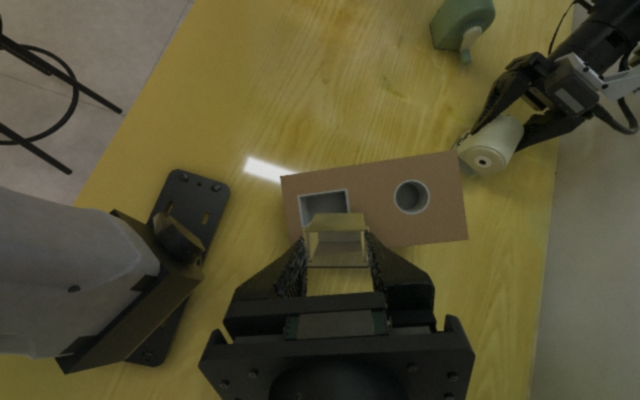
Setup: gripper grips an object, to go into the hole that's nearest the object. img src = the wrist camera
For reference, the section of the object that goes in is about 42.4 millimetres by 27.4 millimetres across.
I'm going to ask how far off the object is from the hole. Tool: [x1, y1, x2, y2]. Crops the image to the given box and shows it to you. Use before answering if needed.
[260, 170, 410, 320]
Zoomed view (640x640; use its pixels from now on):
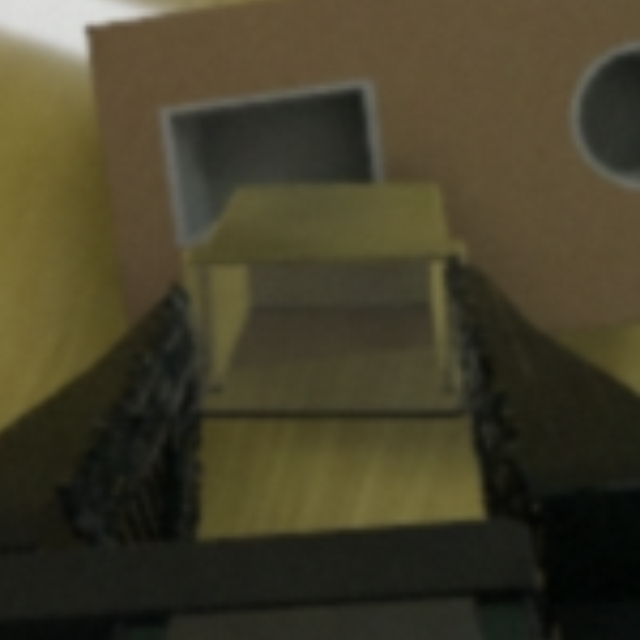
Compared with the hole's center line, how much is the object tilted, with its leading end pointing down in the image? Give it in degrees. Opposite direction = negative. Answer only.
-8
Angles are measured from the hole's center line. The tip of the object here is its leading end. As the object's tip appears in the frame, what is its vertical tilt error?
Tip tilted up
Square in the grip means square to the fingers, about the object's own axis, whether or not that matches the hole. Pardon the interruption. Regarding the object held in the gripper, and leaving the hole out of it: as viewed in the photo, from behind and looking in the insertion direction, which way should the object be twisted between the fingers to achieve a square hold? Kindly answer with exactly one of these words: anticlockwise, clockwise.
anticlockwise
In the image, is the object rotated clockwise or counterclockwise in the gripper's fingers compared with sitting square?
clockwise
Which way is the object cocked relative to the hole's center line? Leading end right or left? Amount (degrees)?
left, 1 degree
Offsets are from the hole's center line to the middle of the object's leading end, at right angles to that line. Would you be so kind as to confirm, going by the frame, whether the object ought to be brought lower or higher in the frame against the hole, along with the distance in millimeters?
Higher, 17.0 mm
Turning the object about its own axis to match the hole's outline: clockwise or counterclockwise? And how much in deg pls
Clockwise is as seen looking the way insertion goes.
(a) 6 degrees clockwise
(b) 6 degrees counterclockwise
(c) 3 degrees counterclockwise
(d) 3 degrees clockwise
b
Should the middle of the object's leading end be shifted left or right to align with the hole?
left
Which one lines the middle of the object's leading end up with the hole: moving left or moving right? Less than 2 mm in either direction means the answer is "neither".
left
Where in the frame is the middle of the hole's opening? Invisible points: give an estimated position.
[273, 164]
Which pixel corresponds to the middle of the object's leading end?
[340, 245]
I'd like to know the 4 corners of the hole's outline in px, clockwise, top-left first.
[169, 114], [362, 87], [379, 215], [186, 239]
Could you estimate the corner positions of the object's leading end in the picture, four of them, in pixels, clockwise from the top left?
[240, 185], [436, 180], [439, 305], [247, 307]
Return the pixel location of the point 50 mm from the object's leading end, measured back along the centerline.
[327, 325]
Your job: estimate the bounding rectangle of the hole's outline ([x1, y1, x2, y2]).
[169, 87, 379, 239]
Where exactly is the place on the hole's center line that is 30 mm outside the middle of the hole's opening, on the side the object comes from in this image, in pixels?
[255, 174]
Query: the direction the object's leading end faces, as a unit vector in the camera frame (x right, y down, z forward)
[0.12, -0.17, 0.98]
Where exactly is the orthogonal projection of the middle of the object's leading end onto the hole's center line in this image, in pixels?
[271, 165]
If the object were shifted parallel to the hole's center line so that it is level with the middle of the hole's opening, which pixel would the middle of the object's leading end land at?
[341, 242]
